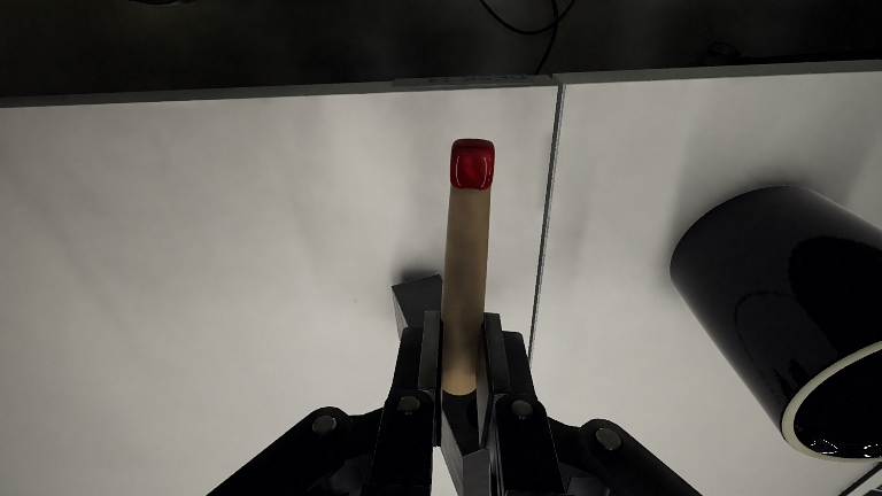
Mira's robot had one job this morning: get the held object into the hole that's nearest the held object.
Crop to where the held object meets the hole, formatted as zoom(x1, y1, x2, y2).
zoom(330, 230, 590, 490)
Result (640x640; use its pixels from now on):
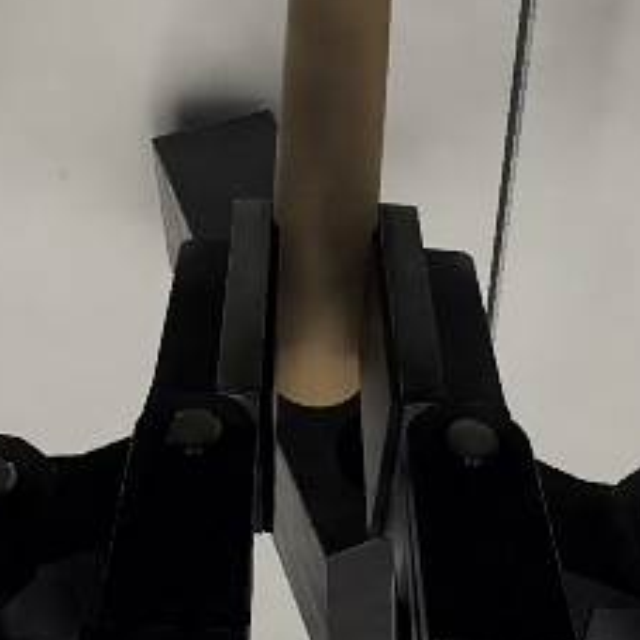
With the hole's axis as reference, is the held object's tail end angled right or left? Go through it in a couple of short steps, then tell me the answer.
Leading end at (315, 366)
50 mm back along its center line: (334, 69)
If it were straight, that would be at (307, 88)
The difference has a component of 26.6 px right
At about 8.38 px/mm, that's 26.6 / 8.38 = 3.2 mm
Its tail end leans asin(3.2 / 50) = 4° that way, so its leading end points left
=> right
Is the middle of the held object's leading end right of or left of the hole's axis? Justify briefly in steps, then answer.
Leading end at (315, 366), hole at (383, 450)
Gap along the axis ≈ 26.6 mm
Pushed straight in, it lands at (318, 474)
Its miss has a component of 64.5 px left
Scale that way ≈ 6.19 px/mm
Offset = 64.5 / 6.19 = 10.4 mm
=> left
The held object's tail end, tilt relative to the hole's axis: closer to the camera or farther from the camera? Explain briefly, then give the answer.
If it were straight, the held object would be seen about 38° from end-on
It's seen about 43° from end-on
Its tail end leans 43 - 38 = 5° farther from the camera, so its leading end points closer to the camera
=> farther
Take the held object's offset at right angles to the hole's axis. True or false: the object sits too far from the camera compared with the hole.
False
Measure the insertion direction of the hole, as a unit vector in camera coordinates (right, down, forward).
[0.04, 0.83, 0.55]
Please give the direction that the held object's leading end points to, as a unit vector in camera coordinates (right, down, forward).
[-0.03, 0.88, 0.48]
